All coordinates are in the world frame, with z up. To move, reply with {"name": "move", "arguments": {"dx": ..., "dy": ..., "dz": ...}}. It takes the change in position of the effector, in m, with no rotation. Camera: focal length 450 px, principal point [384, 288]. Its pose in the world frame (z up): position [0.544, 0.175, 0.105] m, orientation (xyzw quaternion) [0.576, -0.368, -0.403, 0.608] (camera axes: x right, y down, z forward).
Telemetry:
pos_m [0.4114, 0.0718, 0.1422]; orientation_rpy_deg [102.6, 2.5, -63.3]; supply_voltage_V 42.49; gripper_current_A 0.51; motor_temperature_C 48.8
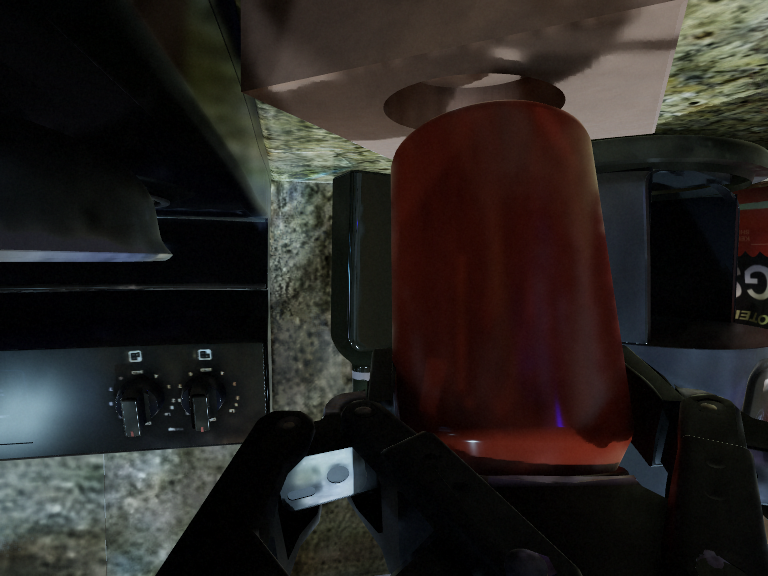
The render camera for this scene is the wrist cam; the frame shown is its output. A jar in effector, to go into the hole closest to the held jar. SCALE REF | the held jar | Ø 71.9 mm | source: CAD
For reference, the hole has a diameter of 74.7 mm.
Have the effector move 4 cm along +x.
{"name": "move", "arguments": {"dx": 0.0400, "dy": 0.0000, "dz": 0.0000}}
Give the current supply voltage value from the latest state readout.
42.49 V
